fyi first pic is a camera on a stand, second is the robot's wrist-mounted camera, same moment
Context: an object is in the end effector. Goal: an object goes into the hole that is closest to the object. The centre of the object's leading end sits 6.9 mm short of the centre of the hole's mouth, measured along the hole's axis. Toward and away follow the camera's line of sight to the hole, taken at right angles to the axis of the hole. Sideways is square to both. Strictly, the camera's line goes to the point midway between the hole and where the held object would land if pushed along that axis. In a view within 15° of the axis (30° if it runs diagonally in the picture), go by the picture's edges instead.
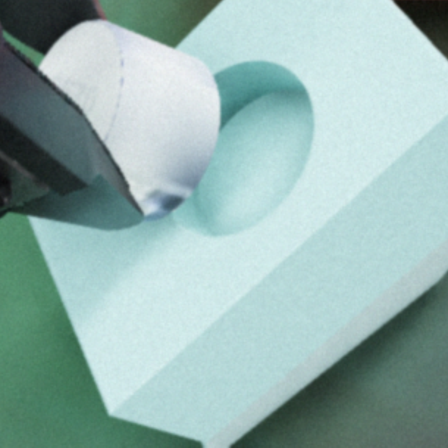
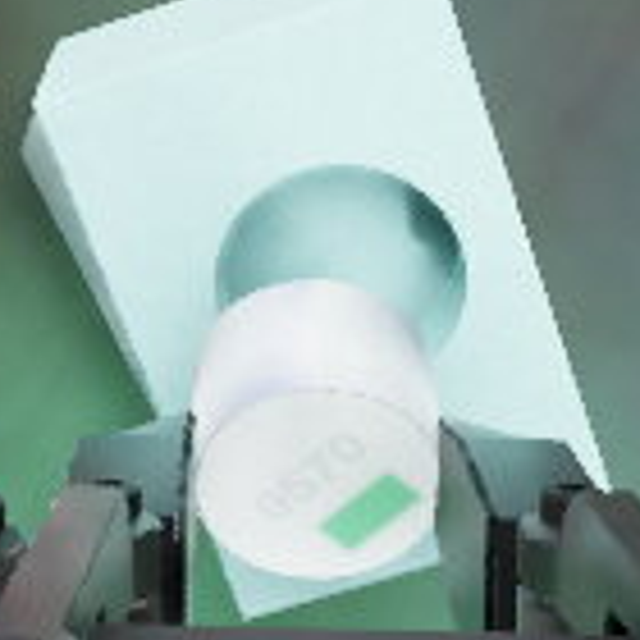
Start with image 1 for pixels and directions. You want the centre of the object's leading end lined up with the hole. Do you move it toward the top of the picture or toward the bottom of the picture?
up

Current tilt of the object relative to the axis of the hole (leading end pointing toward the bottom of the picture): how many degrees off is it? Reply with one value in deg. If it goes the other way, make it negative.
-9

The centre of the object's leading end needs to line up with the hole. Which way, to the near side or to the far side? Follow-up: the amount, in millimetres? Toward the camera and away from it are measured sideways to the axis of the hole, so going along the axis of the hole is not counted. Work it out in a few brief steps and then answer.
Image 1: leading end at (162, 138), hole at (232, 146)
Image 2: leading end at (311, 376), hole at (340, 283)
Let g be the gap along the axis, d the offset away from image 1's camera, and s the offset downward in image 1
s ≈ 5.7 mm
In image 1 it looks 11.7 mm out along the axis: 0.68 g + 0.73 d - 0.02 s = 11.7
In image 2 it looks -5.0 mm across the axis (right is positive): -0.84 d + 0.54 s = -5.0
Solving: g = 7.0 mm, d = 9.6 mm
So: 9.6 mm to the near side

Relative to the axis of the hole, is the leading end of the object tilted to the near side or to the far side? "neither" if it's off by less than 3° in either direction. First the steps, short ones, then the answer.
If it were straight, the object would be seen about 47° from end-on
It's seen about 55° from end-on
Its tail end leans 55 - 47 = 8° to the far side, so its leading end points to the near side
So: near side
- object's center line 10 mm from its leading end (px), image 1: (119, 123)
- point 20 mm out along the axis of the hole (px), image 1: (164, 102)
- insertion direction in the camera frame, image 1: [0.60, 0.35, 0.72]
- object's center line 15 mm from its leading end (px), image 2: (315, 451)
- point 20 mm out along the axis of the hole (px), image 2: (346, 349)
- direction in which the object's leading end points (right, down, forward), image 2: [0.02, -0.48, 0.88]
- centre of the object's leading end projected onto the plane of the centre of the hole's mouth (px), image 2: (310, 352)
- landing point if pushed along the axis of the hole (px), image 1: (184, 152)

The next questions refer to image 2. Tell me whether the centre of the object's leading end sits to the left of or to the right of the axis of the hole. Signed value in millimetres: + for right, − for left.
-4.8

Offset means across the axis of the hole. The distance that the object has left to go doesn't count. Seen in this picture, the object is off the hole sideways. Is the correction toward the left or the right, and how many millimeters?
Toward the right, 4.8 mm

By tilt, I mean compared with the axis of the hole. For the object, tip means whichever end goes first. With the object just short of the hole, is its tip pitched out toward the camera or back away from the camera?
Out toward the camera

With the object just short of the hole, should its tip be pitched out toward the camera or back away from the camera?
Back away from the camera
